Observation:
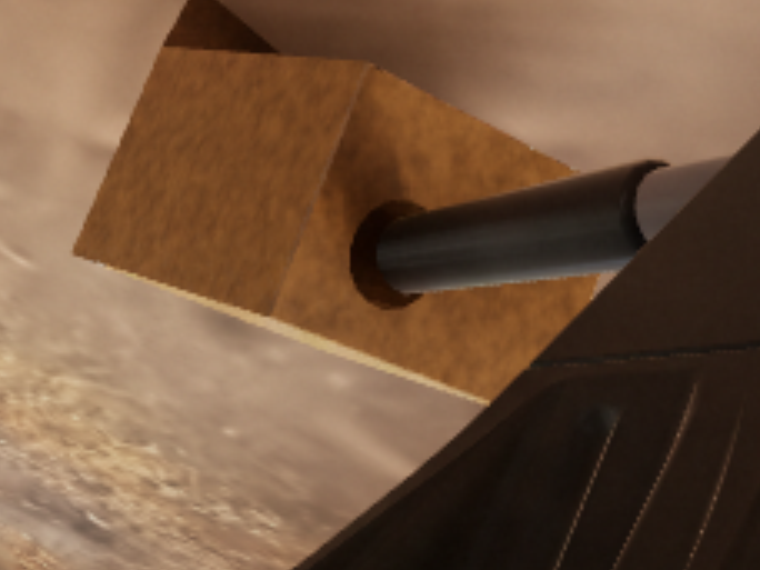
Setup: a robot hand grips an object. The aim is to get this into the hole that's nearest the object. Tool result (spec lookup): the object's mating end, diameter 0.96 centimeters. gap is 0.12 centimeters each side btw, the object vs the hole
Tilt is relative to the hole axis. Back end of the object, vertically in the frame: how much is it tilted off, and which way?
12°, up
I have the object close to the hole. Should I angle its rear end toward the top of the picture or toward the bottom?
Bottom
